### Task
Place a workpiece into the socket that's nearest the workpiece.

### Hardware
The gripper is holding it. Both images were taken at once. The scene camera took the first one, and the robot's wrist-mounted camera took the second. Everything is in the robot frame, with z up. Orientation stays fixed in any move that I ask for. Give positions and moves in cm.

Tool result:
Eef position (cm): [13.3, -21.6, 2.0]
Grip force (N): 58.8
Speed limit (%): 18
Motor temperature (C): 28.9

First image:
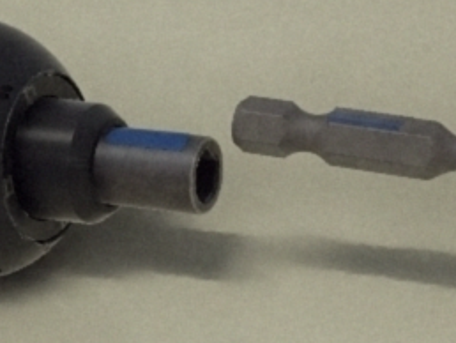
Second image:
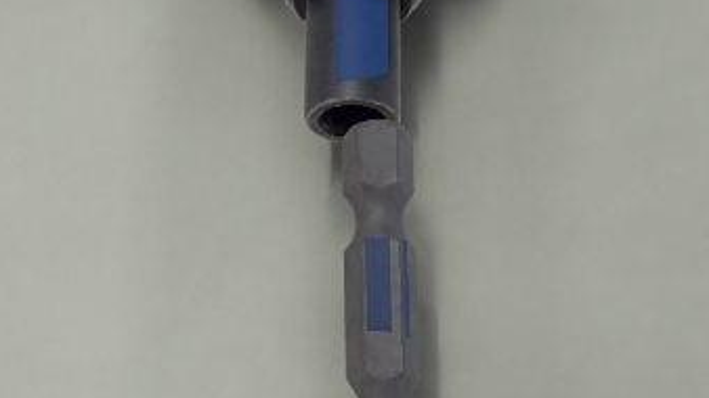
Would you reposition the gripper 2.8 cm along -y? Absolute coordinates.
[13.3, -24.4, 2.0]
